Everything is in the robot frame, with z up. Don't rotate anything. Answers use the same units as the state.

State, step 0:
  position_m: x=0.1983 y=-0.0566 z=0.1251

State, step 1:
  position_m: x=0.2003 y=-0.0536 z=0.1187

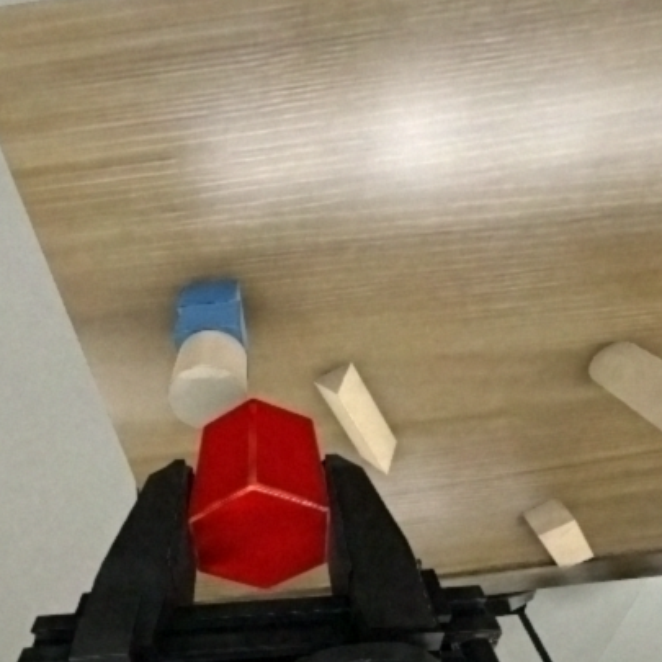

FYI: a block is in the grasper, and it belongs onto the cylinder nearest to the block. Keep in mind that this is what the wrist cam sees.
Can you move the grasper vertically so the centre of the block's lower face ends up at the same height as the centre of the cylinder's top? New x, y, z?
x=0.2003 y=-0.0536 z=0.1049
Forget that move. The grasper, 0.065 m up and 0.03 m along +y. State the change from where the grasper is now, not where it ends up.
x=0.0000 y=0.0300 z=0.0650
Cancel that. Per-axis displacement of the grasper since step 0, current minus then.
x=0.0020 y=0.0030 z=-0.0064
